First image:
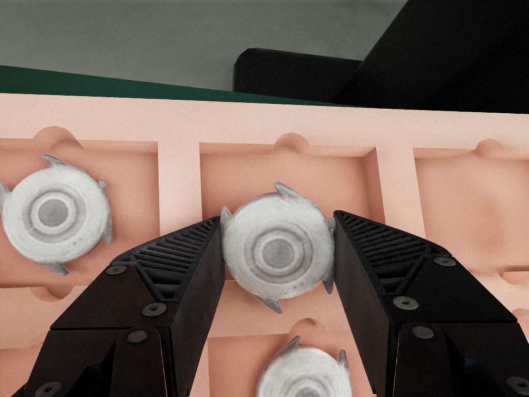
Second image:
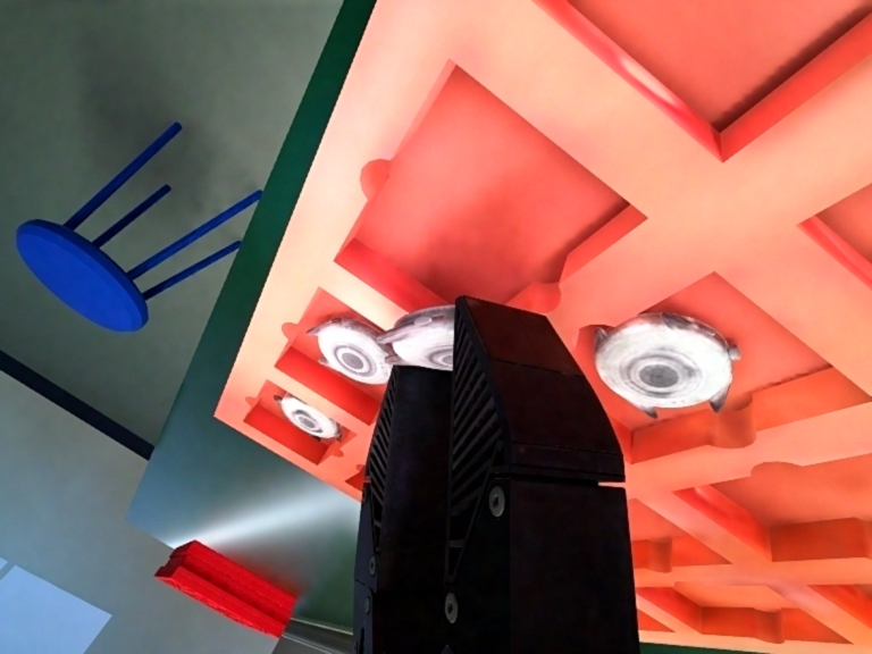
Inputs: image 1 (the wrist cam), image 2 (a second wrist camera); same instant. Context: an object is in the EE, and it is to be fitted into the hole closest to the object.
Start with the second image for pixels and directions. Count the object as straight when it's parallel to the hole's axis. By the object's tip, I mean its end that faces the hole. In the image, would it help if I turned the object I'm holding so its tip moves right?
Yes
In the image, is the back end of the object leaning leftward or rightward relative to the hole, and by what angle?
Rightward, 25°
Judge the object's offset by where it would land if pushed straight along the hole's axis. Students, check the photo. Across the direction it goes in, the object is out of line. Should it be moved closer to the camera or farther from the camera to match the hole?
Closer
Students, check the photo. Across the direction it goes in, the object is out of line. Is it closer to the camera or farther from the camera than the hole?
Farther
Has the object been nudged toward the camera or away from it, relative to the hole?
Away from it
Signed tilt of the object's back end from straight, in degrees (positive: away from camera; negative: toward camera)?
+17°
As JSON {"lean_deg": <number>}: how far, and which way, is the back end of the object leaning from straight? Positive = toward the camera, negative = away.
{"lean_deg": -17}
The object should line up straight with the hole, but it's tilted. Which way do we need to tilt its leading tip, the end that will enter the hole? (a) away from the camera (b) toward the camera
a
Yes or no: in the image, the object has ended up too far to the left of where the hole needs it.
No
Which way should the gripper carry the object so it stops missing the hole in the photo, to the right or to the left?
It should carry it to the left.
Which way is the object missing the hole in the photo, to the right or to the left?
It's missing it to the right.
